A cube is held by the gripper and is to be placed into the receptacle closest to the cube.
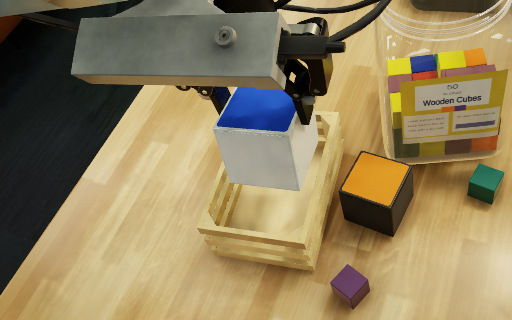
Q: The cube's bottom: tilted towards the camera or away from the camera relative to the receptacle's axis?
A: Towards
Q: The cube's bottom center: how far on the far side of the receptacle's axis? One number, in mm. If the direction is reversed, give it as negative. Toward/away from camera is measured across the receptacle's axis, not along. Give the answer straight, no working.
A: -10.6
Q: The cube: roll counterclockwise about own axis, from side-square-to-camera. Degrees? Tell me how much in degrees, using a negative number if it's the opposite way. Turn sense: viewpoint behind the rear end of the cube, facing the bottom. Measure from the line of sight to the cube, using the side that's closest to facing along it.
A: -26.5
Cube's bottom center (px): (275, 161)
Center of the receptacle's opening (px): (270, 167)
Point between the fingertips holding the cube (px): (268, 118)
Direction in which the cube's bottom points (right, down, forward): [0.19, 0.71, 0.68]
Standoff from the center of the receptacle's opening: 19.5 mm
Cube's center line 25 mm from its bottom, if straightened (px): (269, 145)
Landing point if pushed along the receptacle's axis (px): (279, 173)
